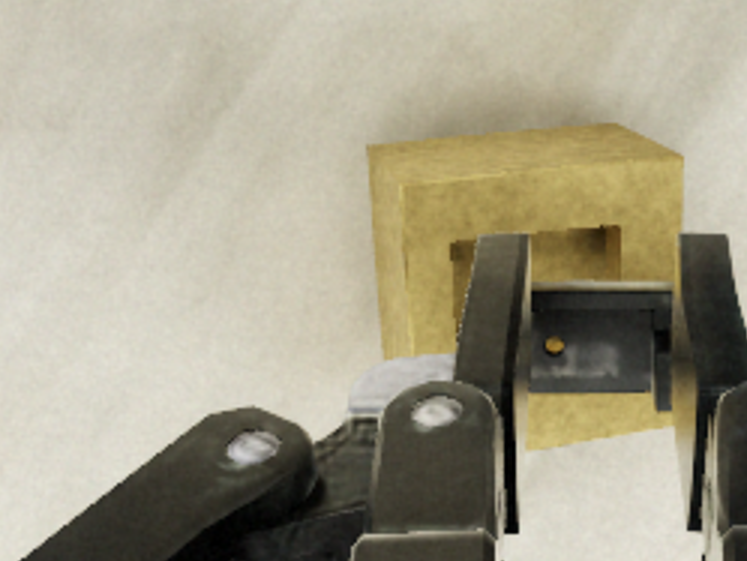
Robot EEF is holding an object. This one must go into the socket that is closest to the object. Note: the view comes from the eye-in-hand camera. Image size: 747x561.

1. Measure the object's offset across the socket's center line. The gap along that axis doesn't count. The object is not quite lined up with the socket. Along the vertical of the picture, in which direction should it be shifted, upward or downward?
Upward
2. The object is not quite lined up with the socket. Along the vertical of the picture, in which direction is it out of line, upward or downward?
Downward
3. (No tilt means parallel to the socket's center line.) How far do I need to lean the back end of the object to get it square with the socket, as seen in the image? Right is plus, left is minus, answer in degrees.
19.6°
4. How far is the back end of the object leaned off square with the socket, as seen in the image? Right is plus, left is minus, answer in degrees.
-19.6°
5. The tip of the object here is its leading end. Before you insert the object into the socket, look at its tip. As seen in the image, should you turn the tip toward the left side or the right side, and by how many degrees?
The left side, 19.6 degrees
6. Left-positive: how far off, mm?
-5.0 mm
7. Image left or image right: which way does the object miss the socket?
Image right
